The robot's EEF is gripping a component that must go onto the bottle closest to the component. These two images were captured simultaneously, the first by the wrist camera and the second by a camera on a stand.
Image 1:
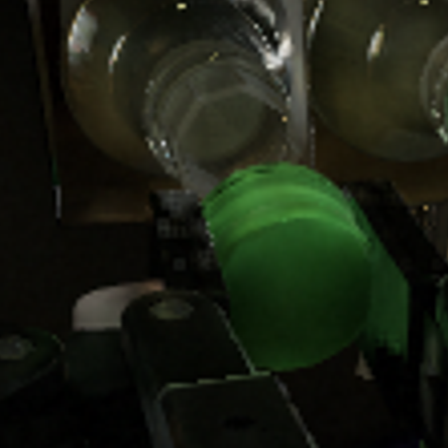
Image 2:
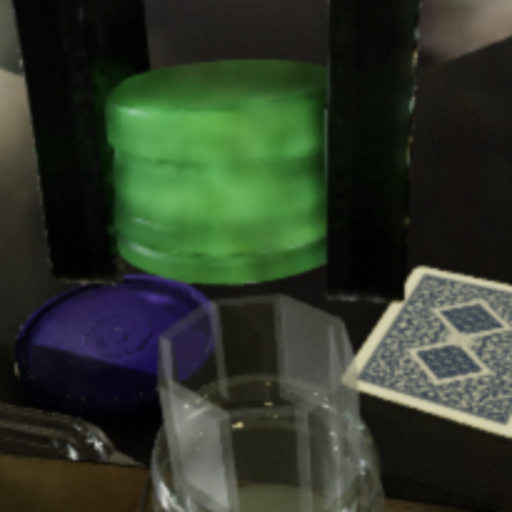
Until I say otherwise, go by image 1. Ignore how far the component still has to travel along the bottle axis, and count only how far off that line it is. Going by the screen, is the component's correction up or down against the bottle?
The correction is up on the screen.
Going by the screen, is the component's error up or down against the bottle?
The error is down on the screen.
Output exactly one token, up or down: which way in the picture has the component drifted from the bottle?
down
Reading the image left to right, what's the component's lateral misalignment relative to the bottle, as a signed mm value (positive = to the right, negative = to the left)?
+4.4 mm
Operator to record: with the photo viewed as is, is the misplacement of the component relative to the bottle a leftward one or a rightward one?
Rightward
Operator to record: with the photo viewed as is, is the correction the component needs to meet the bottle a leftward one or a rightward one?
Leftward
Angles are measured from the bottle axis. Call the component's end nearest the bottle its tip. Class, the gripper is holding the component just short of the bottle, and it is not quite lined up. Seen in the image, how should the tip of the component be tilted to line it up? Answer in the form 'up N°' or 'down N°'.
down 9°
